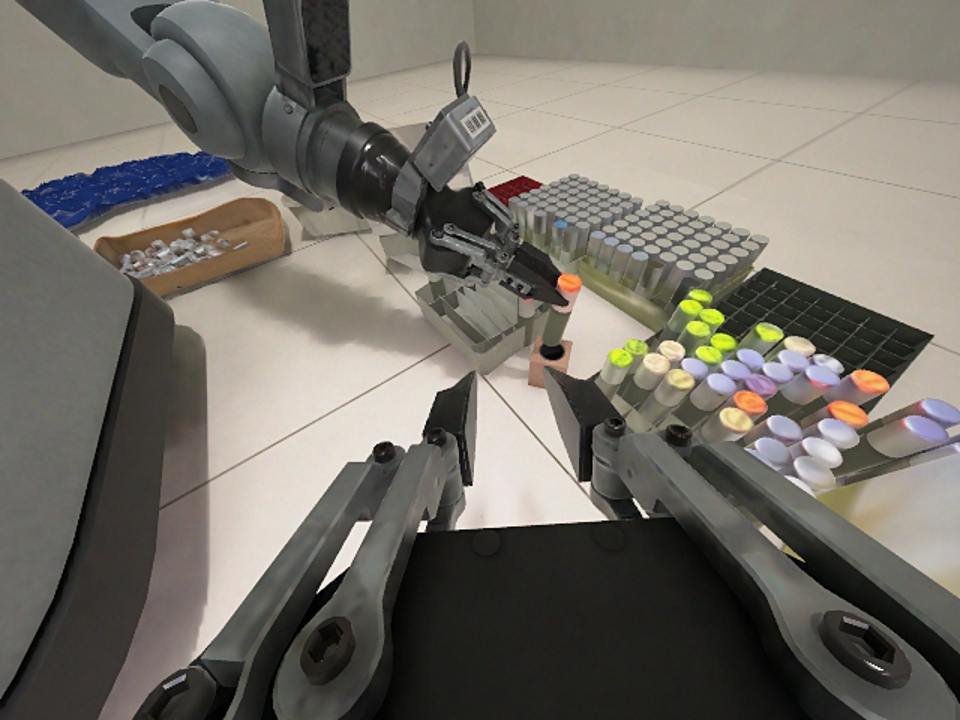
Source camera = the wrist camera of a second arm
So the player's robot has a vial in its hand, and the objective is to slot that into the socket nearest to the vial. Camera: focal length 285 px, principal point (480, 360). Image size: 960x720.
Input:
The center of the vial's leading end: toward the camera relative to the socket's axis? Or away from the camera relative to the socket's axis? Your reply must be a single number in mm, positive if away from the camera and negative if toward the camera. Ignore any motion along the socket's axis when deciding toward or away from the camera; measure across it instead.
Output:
12.4

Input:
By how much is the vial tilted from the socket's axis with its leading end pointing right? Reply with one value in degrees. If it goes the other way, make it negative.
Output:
-6

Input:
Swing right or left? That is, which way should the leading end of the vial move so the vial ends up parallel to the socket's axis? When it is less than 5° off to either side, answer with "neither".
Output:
right

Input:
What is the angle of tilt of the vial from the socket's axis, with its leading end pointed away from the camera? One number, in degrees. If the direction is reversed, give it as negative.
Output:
2
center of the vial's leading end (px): (550, 339)
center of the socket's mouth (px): (552, 351)
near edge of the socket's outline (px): (550, 359)
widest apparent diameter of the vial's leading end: 19 px
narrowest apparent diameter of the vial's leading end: 14 px
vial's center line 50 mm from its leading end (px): (562, 305)
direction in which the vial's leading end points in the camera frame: [0.00, 0.56, 0.83]
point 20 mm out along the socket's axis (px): (554, 337)
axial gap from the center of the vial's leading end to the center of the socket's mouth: 2.6 mm
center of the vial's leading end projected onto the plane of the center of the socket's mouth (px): (550, 341)
